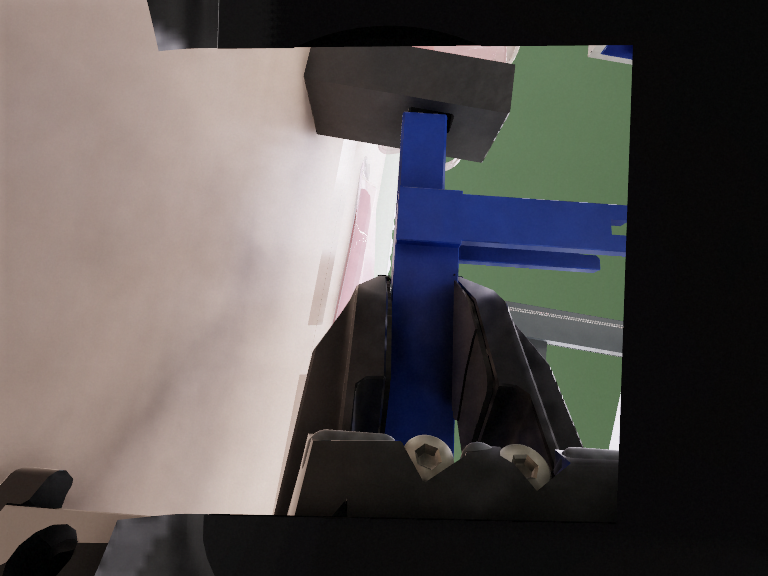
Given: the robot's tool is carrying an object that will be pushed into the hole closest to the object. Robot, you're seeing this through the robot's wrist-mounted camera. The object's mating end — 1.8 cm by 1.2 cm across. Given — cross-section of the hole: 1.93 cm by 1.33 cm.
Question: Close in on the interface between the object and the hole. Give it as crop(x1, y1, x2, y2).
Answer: crop(320, 10, 530, 220)
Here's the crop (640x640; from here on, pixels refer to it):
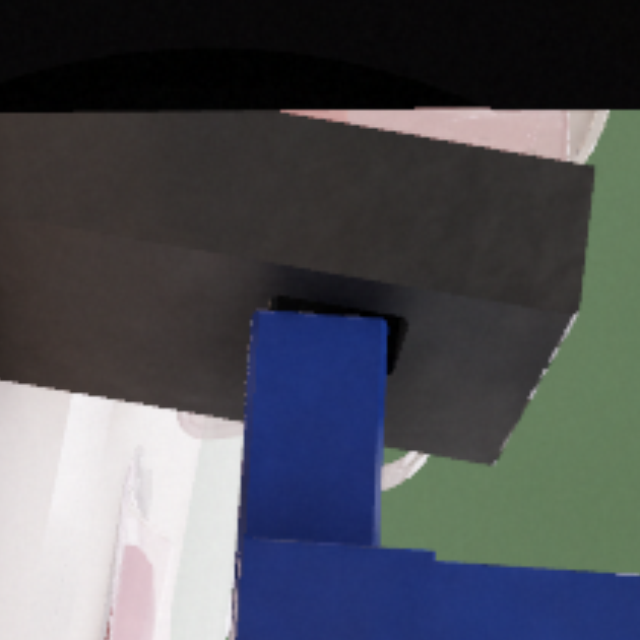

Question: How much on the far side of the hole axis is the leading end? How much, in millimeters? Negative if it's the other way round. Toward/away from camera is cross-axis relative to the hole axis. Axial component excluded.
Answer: -3.9

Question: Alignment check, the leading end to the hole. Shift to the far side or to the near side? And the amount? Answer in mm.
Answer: Far side, 3.9 mm

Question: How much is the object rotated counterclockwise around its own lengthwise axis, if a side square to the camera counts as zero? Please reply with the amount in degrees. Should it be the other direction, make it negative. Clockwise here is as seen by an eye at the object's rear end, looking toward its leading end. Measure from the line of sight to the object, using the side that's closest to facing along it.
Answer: -4

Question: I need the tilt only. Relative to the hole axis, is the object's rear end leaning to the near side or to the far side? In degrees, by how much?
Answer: Near side, 1°

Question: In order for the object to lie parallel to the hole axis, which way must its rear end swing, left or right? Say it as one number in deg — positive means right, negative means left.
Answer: -6

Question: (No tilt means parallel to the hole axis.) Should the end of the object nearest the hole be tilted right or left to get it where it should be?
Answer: right

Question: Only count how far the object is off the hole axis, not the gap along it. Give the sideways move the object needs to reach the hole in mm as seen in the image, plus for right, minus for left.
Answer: +2.3 mm

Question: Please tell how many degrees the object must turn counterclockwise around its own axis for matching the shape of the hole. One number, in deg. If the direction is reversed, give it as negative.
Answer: -2

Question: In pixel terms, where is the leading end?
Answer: [315, 338]

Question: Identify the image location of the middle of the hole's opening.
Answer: [333, 337]

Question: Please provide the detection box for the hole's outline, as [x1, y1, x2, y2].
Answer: [261, 293, 411, 377]

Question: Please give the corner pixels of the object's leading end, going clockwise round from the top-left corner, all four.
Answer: [252, 304], [389, 313], [374, 371], [247, 362]

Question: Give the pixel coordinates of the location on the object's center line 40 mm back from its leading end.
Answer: [301, 609]

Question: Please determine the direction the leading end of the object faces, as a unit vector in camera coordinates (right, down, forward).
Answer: [0.07, -0.97, 0.23]

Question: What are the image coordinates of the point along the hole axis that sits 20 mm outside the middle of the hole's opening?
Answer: [312, 464]

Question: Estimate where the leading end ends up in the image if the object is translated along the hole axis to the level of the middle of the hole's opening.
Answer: [319, 316]
